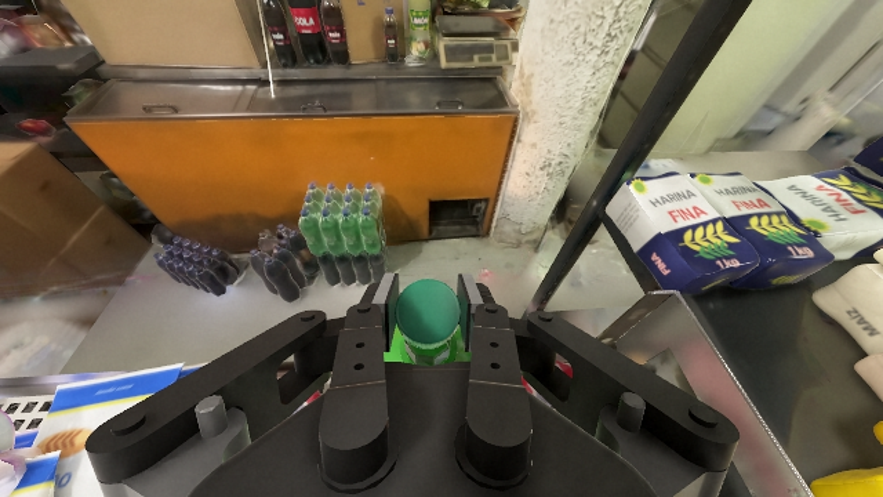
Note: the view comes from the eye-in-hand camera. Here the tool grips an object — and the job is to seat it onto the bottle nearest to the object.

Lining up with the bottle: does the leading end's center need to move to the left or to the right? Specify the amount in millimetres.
0.6 mm right
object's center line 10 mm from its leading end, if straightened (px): (428, 306)
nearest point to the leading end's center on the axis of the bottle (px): (429, 323)
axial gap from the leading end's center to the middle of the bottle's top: 14.4 mm
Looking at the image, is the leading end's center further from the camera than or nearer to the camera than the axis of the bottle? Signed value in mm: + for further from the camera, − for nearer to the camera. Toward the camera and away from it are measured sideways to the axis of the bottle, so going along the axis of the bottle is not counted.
3.7
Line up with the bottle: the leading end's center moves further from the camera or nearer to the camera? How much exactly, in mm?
3.7 mm nearer
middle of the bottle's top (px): (428, 335)
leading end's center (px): (428, 316)
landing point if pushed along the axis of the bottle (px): (427, 328)
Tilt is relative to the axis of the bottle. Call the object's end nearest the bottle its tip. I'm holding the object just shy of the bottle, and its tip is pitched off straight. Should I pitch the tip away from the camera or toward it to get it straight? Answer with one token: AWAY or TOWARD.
TOWARD
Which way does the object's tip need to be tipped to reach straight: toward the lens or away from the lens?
Toward the lens, by 17°.
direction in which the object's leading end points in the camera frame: [-0.04, 0.39, 0.92]
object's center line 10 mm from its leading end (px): (428, 312)
